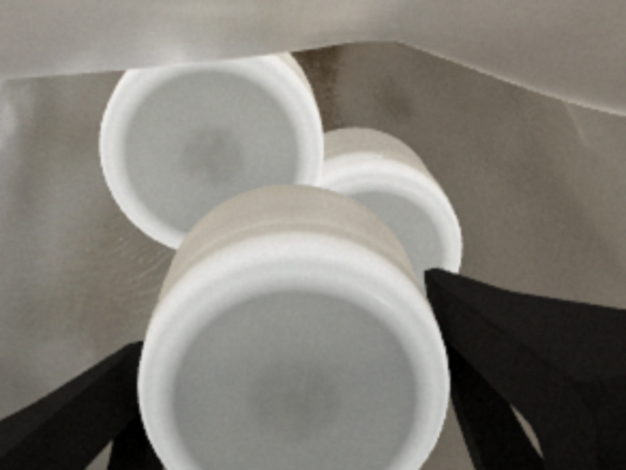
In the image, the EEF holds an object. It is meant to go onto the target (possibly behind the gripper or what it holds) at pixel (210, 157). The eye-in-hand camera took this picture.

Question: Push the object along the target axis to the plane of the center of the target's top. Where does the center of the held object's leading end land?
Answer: (286, 258)

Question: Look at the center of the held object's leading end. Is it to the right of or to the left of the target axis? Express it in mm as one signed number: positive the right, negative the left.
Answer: 19.0

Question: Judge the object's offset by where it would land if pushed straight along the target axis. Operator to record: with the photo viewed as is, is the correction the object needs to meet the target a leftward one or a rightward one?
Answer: Leftward

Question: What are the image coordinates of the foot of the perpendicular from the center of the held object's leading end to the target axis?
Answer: (202, 192)

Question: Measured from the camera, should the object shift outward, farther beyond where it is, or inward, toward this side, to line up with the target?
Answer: Inward

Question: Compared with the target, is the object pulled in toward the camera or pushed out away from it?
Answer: Pushed out

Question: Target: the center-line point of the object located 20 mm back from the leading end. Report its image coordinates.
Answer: (292, 348)

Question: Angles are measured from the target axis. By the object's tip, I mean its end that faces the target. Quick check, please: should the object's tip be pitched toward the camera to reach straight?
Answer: Yes

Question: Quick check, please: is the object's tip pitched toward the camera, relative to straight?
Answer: No

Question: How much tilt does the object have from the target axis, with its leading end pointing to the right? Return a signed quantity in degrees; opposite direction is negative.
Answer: 1

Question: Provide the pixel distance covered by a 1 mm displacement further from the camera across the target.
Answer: 4.2

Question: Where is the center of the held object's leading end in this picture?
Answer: (290, 306)
